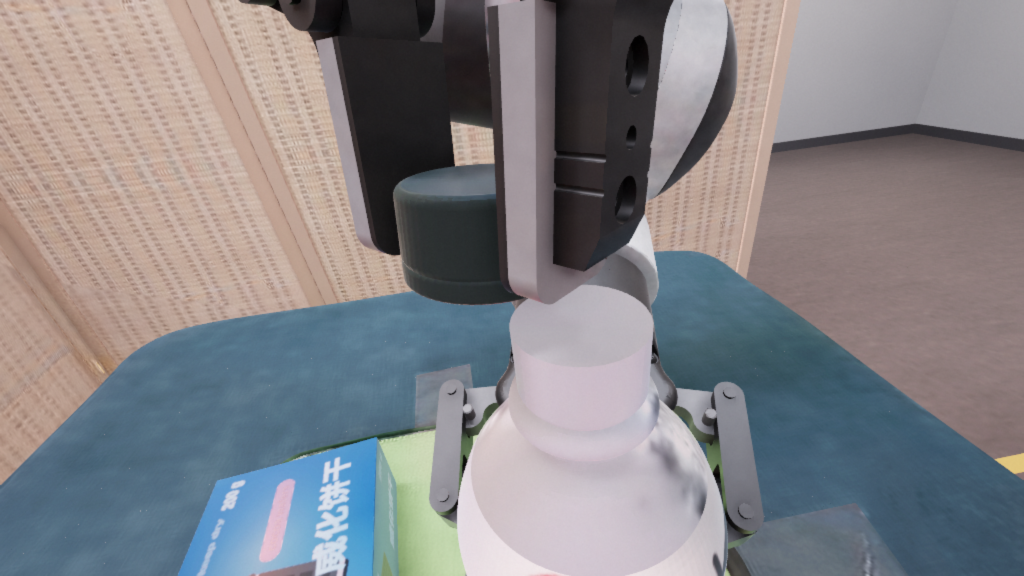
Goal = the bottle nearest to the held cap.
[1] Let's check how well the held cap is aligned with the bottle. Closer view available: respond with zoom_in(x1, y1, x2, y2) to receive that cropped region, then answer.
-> zoom_in(220, 0, 750, 530)
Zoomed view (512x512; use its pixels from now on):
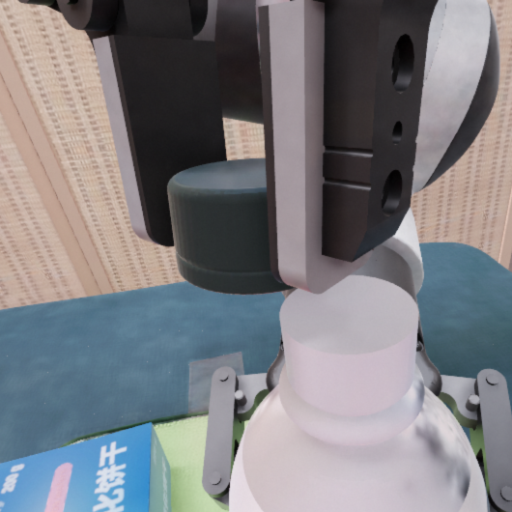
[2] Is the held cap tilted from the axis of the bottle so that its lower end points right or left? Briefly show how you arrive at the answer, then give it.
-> Lower end at [258, 259]
10 mm back along its center line: [254, 211]
If it were straight, that would be at [251, 212]
The difference has a component of 2.6 px right
At about 5.21 px/mm, that's 2.6 / 5.21 = 0.5 mm
Its top leans asin(0.5 / 10) = 3° that way, so its lower end points left
Final answer: Left
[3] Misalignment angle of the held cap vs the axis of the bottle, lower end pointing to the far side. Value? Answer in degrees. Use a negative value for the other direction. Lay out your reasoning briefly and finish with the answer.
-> If it were straight, the held cap would be seen about 64° from end-on
It's seen about 67° from end-on
Its top leans 67 - 64 = 3° to the far side, so its lower end points to the near side
Final answer: -3
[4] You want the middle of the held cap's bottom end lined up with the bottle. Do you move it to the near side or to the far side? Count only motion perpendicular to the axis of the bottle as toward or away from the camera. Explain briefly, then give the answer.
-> Lower end at [258, 259], bottle at [347, 308]
Gap along the axis ≈ 9.3 mm
Pushed straight on, it lands at [263, 298]
Its miss has a component of 17.5 px to the far side
Scale that way ≈ 2.67 px/mm
Offset = 17.5 / 2.67 = 6.6 mm
Final answer: Near side
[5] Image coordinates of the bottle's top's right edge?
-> [416, 303]
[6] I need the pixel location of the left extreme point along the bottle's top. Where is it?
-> [278, 314]
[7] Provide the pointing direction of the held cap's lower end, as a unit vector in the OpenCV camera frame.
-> [0.05, 0.90, 0.43]
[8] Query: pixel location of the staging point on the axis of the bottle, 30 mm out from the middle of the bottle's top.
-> [343, 155]
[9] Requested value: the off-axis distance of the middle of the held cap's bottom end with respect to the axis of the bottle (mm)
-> 18.1 mm
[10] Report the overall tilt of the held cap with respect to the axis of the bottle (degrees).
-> 5°
